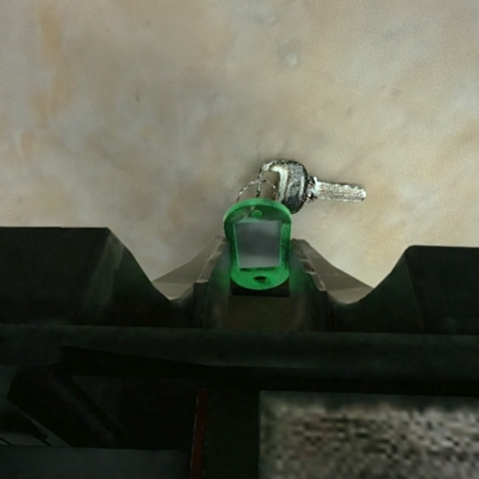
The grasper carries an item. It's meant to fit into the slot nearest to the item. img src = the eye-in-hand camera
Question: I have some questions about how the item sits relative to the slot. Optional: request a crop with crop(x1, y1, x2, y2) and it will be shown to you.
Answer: crop(190, 170, 360, 340)
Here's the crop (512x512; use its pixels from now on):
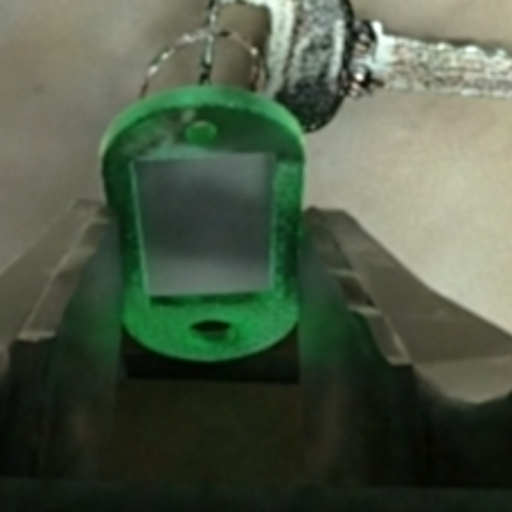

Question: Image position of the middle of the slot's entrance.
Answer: (210, 367)

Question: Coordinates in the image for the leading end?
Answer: (212, 353)

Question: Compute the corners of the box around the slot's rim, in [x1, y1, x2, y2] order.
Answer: [119, 351, 302, 385]

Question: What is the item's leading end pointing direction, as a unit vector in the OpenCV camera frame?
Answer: [0.06, 0.62, 0.78]

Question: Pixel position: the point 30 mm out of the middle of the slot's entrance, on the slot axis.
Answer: (198, 214)

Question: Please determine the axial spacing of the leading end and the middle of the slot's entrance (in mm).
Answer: 2.8

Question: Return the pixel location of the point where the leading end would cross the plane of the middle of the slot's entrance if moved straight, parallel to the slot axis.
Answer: (213, 365)

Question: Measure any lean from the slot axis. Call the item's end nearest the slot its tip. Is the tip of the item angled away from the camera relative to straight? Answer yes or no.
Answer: yes

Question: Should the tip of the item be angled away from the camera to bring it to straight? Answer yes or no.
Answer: no

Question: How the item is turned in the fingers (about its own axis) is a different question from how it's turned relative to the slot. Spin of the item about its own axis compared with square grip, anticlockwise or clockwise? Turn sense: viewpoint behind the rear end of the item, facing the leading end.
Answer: anticlockwise

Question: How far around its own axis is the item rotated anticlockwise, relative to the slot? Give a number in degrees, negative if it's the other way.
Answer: 6
